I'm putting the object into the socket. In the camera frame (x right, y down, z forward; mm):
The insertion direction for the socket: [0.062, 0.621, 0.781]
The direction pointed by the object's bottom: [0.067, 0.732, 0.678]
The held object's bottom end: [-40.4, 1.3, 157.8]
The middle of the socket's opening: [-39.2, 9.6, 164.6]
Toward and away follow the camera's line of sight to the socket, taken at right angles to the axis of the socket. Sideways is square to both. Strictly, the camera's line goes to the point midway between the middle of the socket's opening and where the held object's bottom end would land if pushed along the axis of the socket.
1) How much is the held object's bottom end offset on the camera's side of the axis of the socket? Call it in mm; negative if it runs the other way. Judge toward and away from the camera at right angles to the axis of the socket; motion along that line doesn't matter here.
-2.3

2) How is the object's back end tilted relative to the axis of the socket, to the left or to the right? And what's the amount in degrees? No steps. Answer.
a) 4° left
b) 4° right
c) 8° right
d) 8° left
b

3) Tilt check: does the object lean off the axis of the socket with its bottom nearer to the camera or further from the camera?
Nearer
